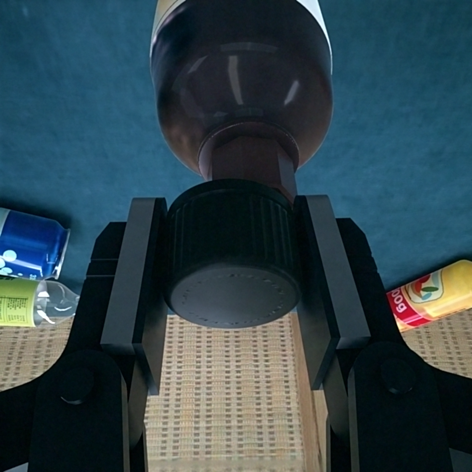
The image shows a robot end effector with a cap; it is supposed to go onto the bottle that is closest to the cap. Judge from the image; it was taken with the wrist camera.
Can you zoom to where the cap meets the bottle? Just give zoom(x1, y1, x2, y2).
zoom(20, 70, 310, 360)
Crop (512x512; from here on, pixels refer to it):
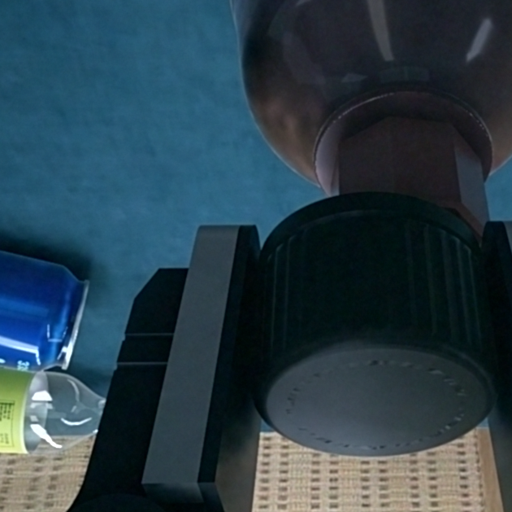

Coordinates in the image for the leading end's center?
[371, 274]

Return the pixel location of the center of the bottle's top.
[410, 250]

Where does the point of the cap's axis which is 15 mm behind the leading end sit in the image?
[375, 372]

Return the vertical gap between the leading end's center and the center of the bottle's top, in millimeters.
12.0 mm

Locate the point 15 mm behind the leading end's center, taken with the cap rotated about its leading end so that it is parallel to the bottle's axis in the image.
[374, 375]

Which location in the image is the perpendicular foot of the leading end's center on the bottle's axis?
[414, 316]

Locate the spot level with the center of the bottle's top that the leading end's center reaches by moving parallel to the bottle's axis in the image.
[369, 204]

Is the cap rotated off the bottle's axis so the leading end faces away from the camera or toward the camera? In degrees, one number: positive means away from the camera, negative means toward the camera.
3

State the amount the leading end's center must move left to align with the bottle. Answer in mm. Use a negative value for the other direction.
-5.7

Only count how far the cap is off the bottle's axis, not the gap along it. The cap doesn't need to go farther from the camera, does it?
Yes, it does.

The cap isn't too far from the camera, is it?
No, it isn't.

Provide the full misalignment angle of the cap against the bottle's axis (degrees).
3°
